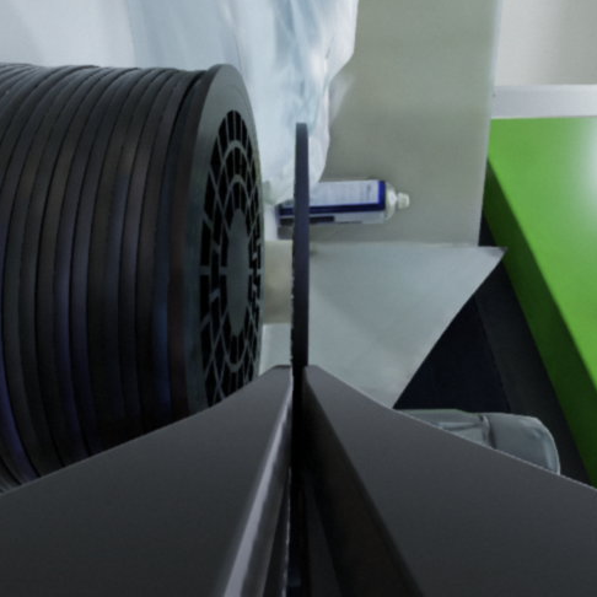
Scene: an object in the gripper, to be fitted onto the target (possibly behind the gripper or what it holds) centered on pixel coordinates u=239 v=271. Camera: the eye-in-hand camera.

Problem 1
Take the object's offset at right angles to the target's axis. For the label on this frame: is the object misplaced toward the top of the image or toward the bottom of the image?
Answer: Bottom
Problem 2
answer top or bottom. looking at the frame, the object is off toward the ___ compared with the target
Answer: bottom
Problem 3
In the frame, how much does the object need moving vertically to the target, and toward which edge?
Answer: 15 mm, toward the top edge
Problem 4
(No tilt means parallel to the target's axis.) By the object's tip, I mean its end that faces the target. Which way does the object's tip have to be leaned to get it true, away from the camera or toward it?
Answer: Away
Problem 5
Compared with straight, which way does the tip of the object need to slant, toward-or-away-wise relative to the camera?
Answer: Away from the camera
